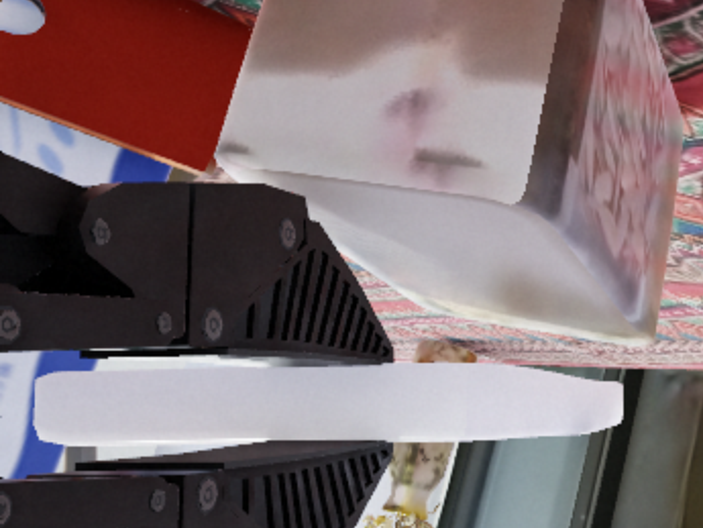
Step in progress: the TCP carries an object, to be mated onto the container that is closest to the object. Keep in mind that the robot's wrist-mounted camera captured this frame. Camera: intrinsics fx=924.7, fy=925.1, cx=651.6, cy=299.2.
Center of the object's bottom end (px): x=377, y=373
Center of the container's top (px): x=469, y=271
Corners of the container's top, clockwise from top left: x=194, y=154, x=539, y=195, x=658, y=351, x=429, y=314
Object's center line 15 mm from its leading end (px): x=376, y=422
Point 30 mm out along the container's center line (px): x=446, y=356
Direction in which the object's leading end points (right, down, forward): [-0.02, -0.99, 0.11]
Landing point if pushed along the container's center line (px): x=413, y=249

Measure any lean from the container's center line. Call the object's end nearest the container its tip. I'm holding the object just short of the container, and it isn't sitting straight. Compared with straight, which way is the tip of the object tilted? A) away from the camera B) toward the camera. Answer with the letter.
B

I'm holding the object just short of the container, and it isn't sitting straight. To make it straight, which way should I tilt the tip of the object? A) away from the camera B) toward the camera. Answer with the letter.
A

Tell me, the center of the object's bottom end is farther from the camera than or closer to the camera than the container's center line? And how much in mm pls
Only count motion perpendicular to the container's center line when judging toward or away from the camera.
Can't tell exactly from this view: somewhere between 15.0 mm closer and 3.0 mm closer. I'd look again from closer, or from another side.

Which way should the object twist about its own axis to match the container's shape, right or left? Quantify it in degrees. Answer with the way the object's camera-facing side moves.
4° left

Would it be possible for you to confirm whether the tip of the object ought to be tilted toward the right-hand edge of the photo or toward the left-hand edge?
It ought to be tilted toward the right-hand edge.

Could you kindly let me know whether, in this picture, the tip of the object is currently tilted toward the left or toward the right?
The tip is tilted toward the left.
